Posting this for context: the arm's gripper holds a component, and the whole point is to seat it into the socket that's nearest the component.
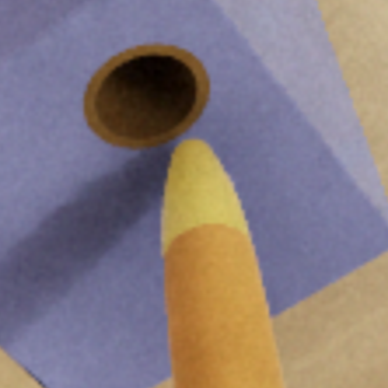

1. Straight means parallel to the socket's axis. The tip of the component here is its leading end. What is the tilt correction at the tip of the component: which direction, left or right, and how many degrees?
Left, 5°
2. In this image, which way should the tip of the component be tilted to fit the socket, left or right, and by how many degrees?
Left, 5 degrees
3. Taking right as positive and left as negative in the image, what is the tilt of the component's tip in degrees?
5°
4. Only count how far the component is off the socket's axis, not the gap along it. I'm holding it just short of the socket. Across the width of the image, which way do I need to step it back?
To the left.
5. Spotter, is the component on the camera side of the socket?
No
